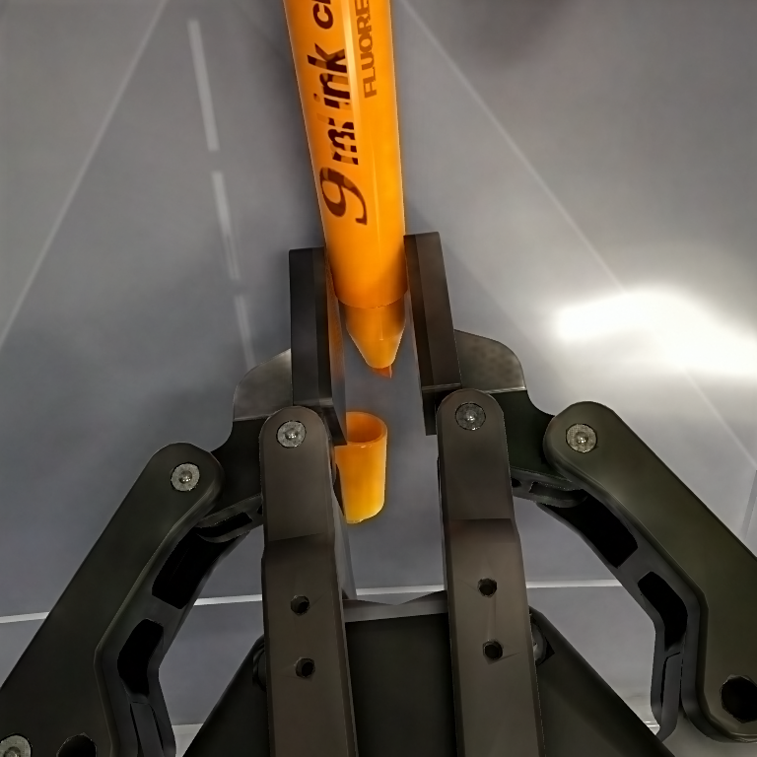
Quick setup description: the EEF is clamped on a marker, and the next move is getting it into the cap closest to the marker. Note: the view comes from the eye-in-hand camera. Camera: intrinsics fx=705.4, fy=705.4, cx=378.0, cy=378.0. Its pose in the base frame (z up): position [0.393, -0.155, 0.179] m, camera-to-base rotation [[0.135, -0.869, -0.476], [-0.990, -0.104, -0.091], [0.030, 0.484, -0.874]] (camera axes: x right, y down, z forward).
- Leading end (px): [384, 375]
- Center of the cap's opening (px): [357, 427]
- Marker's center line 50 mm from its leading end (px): [362, 187]
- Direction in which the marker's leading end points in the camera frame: [0.10, 0.75, 0.65]
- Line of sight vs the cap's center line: 56°
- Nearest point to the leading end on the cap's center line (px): [362, 364]
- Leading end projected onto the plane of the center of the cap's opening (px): [378, 439]
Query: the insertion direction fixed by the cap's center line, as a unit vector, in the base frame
[-1.00, -0.06, -0.03]
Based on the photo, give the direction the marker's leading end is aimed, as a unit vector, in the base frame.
[-0.95, -0.23, -0.20]
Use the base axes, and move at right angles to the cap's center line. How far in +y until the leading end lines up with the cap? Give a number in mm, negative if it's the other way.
6
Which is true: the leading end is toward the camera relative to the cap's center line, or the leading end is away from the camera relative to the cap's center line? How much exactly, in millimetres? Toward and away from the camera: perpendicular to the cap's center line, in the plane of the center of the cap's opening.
Toward, 5 mm
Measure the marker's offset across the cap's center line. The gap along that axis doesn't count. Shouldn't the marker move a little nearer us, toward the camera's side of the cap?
No
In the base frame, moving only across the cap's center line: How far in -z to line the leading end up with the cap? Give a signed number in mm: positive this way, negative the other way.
5
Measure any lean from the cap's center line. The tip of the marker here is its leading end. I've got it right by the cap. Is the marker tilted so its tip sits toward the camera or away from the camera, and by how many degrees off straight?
Tip away from the camera, 11°
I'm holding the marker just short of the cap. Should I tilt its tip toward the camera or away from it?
Toward the camera.
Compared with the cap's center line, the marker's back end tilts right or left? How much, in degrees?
Left, 10°
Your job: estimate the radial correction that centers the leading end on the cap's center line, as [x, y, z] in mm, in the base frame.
[-0.2, 5.5, -5.0]
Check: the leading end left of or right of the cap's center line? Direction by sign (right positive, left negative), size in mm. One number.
6
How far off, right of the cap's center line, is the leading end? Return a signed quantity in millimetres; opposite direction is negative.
6
